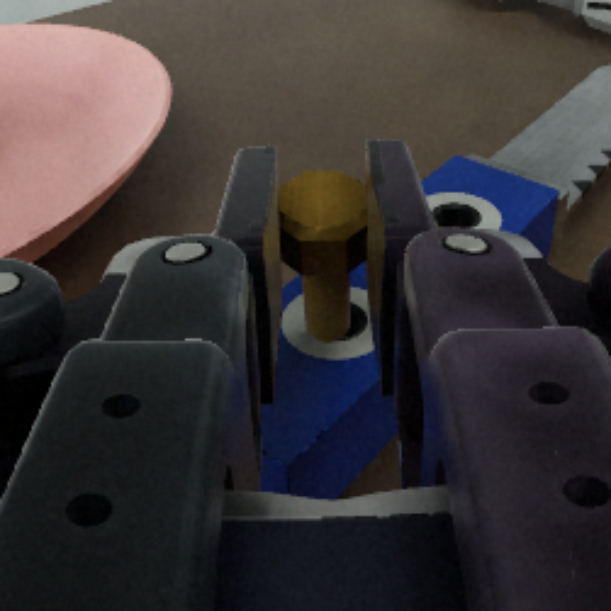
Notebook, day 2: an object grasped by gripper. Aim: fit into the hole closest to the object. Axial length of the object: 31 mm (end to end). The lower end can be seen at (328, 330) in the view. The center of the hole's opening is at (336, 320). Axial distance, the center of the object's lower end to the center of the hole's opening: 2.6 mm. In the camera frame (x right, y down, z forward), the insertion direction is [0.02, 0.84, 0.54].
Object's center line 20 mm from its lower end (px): (324, 249)
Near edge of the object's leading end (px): (328, 346)
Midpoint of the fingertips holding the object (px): (322, 202)
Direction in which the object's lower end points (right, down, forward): [0.02, 0.76, 0.64]
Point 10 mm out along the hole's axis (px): (335, 278)
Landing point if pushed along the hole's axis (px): (328, 340)
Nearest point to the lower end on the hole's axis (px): (336, 310)

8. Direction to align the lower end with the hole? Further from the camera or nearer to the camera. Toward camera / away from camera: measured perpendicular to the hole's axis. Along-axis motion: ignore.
Further

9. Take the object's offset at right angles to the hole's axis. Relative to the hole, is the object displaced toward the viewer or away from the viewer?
Toward the viewer

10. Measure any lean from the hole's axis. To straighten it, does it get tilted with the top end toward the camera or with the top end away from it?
Top away

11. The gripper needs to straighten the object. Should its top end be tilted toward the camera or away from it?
away
